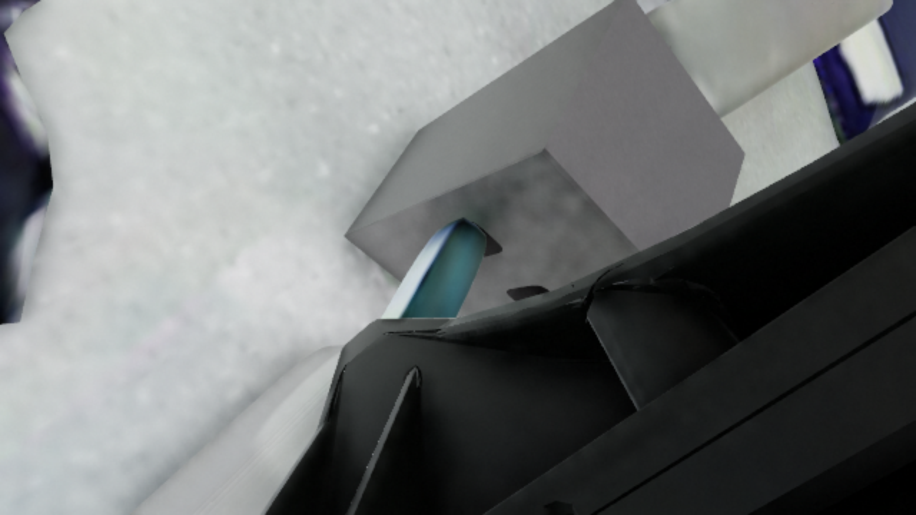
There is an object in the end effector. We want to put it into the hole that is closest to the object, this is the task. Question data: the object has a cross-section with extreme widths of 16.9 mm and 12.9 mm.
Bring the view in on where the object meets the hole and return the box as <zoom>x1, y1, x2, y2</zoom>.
<zoom>340, 150, 580, 390</zoom>
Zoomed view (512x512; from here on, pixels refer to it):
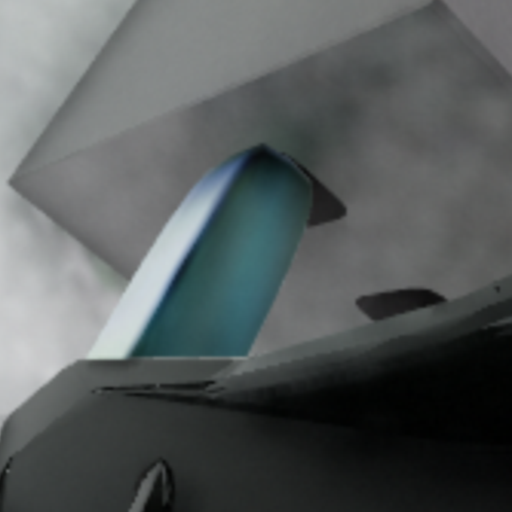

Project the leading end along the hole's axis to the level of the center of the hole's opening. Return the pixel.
[274, 156]

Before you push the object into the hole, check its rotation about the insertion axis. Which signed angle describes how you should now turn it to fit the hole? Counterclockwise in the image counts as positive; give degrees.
-5°

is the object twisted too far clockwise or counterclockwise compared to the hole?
counterclockwise

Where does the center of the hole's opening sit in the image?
[278, 193]

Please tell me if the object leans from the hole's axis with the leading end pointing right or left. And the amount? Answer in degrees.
left, 1 degree

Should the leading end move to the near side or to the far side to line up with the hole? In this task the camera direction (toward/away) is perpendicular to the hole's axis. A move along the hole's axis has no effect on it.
far side

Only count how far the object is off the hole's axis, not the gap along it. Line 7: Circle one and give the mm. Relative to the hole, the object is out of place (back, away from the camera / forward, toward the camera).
Forward, toward the camera, 8.0 mm

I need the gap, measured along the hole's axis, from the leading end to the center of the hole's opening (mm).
1.3 mm

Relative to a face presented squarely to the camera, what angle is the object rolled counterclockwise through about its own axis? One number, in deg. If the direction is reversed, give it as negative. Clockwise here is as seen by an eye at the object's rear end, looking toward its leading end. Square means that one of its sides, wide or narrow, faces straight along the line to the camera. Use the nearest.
-20

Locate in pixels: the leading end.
[270, 164]

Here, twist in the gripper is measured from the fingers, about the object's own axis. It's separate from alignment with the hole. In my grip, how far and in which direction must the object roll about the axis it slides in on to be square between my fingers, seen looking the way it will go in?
9° clockwise

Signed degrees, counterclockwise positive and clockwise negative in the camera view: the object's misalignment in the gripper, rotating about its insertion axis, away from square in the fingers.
9°

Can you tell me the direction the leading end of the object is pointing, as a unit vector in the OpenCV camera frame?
[0.43, -0.80, 0.42]

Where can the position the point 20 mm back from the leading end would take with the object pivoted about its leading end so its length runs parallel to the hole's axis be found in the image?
[193, 295]

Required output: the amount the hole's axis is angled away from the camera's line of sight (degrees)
62 degrees

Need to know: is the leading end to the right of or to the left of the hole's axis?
left

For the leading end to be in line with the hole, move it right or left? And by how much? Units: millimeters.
right, 2.7 mm

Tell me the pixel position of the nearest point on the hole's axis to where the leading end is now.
[273, 201]
